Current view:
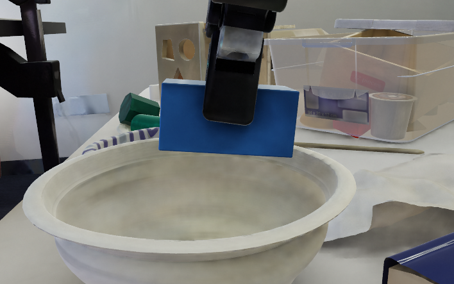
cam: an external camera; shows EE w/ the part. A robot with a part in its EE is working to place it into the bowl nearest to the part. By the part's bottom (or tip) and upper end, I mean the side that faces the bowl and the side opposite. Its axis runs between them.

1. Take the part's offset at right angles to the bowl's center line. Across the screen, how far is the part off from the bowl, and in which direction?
16 mm to the right

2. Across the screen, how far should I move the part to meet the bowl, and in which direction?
16 mm to the left

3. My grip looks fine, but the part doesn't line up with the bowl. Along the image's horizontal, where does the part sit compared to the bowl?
To the right of it.

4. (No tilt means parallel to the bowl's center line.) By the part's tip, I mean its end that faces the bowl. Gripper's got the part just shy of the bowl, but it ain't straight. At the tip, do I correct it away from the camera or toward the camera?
Away

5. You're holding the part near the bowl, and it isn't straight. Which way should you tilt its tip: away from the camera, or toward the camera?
away

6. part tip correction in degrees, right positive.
6

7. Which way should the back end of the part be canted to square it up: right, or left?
It should be canted left.

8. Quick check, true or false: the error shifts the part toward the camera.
True

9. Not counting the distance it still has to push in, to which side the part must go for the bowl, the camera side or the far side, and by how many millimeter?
To the far side, 5 mm.
